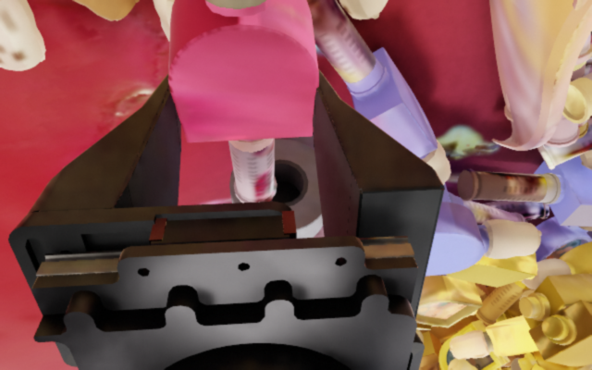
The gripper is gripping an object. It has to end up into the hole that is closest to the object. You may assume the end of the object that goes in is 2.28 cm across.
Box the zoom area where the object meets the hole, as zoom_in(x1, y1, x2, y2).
zoom_in(170, 90, 320, 240)
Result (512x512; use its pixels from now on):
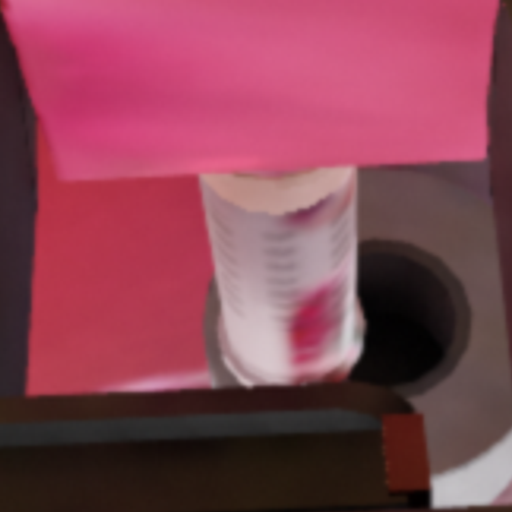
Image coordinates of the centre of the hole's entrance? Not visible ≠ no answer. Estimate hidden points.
(381, 318)
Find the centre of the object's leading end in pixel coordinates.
(292, 334)
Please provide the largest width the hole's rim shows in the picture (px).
150 px
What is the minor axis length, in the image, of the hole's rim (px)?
133 px
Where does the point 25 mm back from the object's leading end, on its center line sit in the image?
(285, 262)
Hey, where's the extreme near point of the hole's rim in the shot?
(383, 388)
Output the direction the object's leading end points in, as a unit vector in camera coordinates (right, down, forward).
[-0.04, 0.43, 0.90]
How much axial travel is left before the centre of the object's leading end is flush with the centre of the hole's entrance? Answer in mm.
1.2 mm
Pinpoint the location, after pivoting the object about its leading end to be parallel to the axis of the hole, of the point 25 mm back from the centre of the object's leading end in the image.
(286, 262)
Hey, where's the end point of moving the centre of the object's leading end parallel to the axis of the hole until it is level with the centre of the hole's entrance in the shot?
(292, 338)
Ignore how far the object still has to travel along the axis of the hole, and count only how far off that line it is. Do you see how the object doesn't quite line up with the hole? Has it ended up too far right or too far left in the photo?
It's ended up too far left.
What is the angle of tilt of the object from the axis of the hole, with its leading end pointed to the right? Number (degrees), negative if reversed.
0
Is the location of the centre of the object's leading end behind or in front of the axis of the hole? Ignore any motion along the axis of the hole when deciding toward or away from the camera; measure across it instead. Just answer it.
in front
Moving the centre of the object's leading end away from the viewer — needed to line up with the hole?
yes
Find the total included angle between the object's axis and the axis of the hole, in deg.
1°
